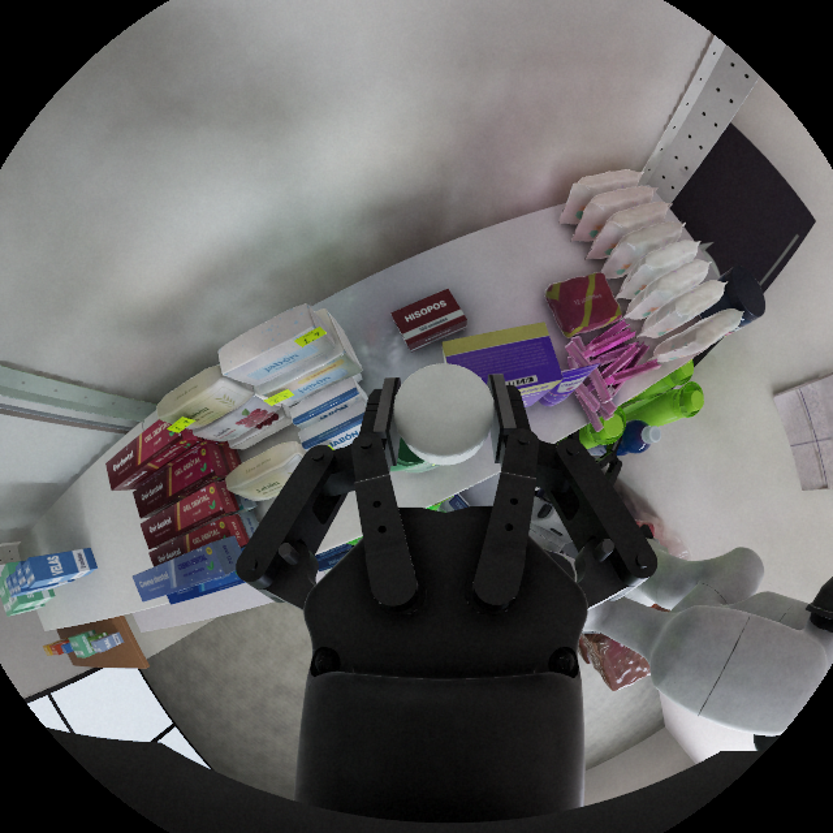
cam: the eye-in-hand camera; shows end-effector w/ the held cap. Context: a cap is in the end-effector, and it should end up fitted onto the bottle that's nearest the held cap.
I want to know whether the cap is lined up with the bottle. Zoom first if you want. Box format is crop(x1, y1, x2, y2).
crop(310, 330, 530, 550)
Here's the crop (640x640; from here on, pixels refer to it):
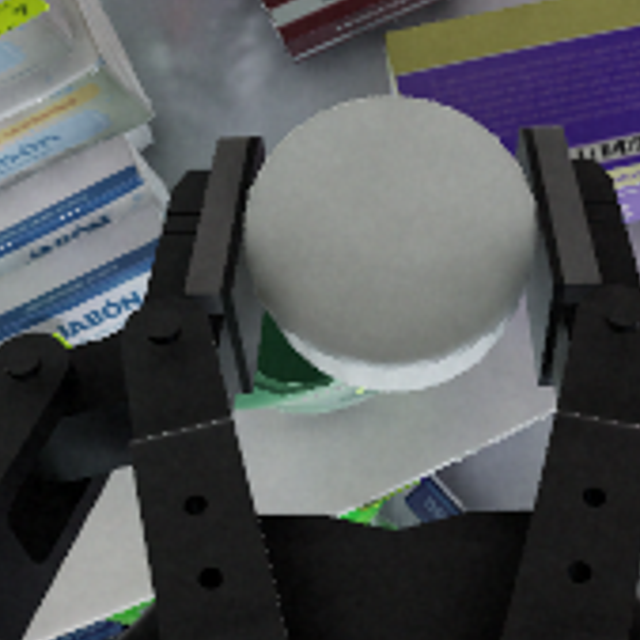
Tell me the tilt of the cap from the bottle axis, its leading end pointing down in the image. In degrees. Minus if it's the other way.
5
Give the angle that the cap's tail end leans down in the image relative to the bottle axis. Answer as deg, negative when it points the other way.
-5
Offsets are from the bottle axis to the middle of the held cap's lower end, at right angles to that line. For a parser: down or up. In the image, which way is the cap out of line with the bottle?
up
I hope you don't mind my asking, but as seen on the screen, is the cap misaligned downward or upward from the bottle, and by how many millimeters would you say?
Upward, 3 mm
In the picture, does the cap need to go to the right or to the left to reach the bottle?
It needs to go to the left.
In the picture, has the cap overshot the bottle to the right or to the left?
It has overshot to the right.
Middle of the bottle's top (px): (285, 304)
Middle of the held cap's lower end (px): (393, 273)
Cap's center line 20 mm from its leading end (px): (392, 248)
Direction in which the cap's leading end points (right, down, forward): [0.09, 0.21, 0.97]
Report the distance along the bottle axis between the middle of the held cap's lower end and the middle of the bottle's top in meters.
Hard to tell from nearly end-on: about 0.012 to 0.033 m. A look from the side would help.
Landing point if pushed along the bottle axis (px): (394, 287)
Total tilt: 5°
